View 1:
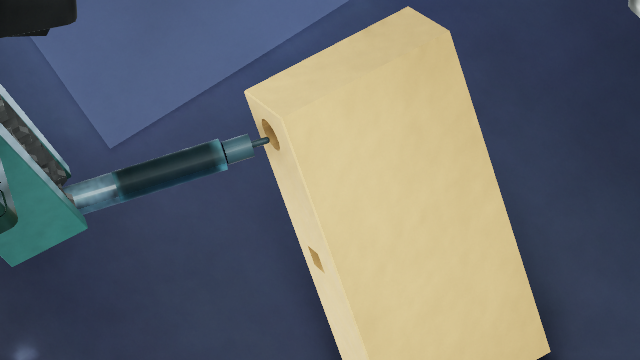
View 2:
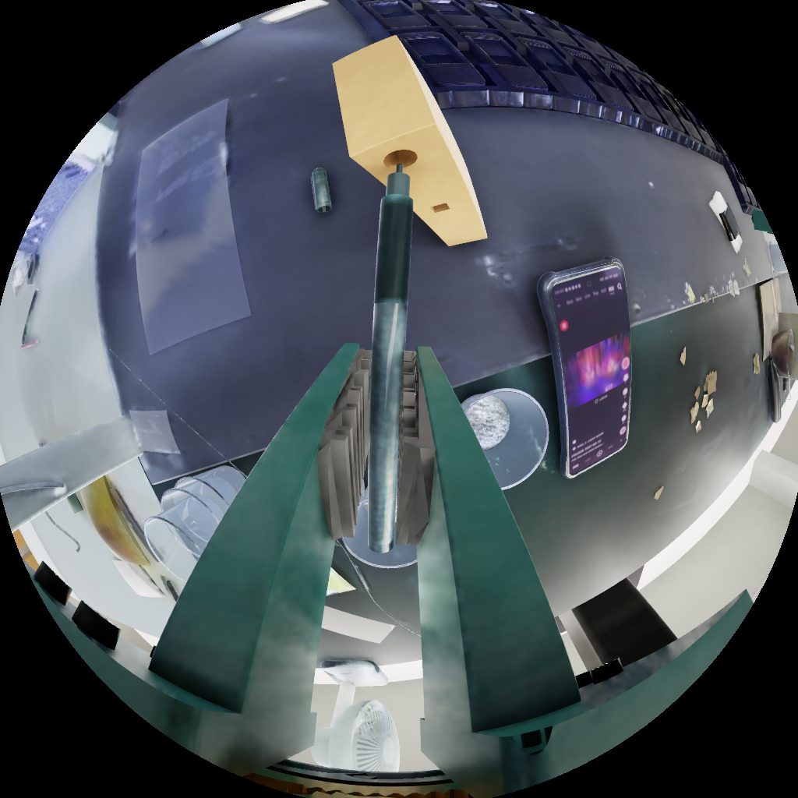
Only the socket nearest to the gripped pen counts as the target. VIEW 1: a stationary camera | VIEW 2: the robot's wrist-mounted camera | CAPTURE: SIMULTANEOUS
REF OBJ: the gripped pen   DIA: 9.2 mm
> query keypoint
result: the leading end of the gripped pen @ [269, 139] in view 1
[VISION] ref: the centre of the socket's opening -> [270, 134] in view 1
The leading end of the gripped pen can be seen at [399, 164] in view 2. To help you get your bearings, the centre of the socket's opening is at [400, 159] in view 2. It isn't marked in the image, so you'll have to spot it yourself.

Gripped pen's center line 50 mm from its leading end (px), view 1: [100, 192]
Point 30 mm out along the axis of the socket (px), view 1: [178, 183]
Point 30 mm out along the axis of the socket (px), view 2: [421, 245]
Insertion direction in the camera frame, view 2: [-0.18, -0.96, -0.20]
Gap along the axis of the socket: 0.4 mm
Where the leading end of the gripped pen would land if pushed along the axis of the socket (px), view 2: [399, 163]
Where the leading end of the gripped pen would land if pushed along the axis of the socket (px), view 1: [271, 138]
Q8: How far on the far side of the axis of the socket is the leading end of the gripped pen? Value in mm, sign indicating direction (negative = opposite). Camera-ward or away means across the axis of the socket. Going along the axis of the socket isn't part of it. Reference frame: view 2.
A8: 1.9
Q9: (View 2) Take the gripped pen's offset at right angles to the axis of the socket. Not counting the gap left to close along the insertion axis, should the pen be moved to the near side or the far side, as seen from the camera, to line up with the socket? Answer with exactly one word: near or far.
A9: near
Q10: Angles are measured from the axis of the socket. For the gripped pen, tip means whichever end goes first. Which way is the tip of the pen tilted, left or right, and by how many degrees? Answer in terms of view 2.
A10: Right, 13.8 degrees
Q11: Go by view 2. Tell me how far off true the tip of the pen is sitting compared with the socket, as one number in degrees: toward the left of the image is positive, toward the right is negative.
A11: -13.8°
